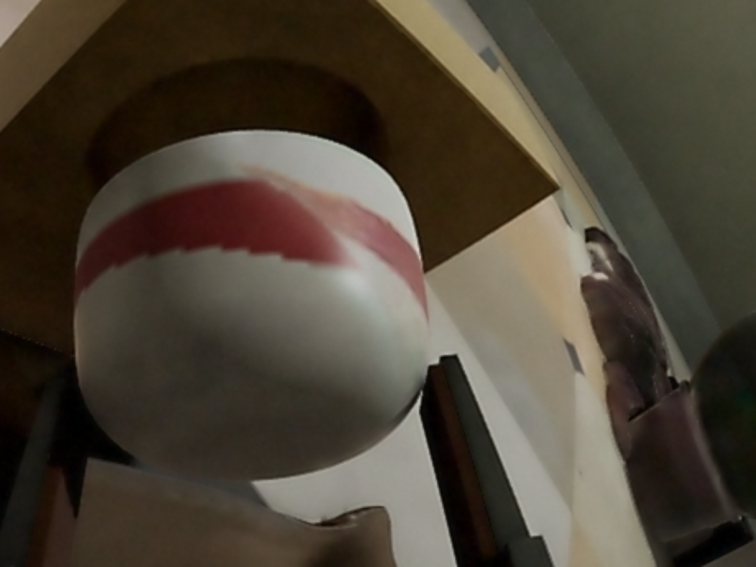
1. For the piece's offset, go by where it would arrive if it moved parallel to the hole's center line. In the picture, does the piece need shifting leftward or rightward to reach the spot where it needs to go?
It needs shifting rightward.
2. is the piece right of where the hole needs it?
no
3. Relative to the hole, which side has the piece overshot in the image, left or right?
Left
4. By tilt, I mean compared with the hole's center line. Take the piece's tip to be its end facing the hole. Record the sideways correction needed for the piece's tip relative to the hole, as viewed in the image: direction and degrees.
Left, 3°
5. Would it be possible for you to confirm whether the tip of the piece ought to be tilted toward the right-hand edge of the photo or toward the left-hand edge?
It ought to be tilted toward the left-hand edge.
